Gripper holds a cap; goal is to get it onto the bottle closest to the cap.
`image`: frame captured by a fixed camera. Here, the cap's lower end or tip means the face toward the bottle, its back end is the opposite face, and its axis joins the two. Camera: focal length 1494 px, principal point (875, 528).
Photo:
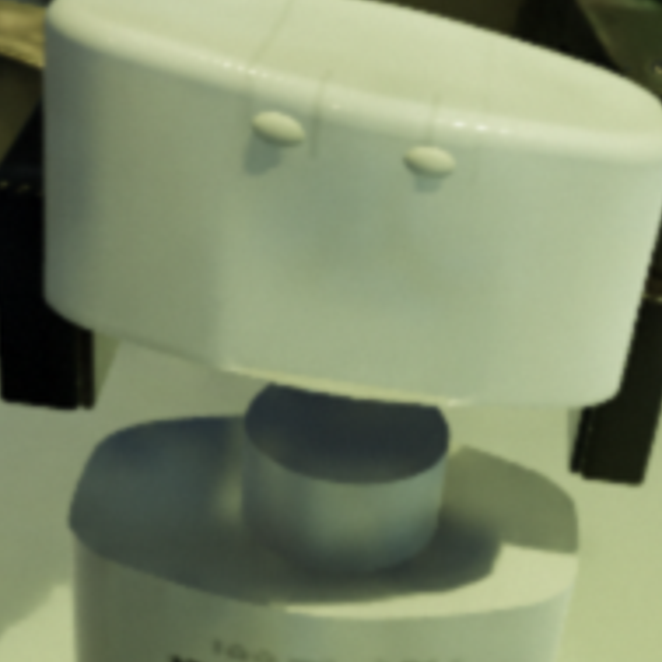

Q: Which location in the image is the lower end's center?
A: (353, 317)

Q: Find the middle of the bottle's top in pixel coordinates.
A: (350, 423)

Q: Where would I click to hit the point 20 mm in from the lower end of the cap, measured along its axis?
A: (381, 90)

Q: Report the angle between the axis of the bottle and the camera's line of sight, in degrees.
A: 53°

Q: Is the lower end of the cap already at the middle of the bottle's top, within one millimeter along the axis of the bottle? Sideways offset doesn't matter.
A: no

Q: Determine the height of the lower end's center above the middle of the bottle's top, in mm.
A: 13.3 mm

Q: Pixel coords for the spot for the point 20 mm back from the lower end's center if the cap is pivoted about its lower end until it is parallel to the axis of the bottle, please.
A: (375, 102)

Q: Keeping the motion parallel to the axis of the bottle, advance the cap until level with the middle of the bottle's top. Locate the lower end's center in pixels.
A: (341, 440)

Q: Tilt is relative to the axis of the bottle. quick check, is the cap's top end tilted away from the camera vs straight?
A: yes

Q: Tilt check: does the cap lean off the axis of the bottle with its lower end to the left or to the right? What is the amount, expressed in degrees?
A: left, 1°

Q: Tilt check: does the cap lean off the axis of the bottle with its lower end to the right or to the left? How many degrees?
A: left, 1°

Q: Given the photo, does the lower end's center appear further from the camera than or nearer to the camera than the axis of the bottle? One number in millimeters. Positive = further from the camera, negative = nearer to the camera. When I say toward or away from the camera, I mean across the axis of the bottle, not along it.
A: -2.6

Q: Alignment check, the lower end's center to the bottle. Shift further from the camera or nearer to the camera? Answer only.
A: further
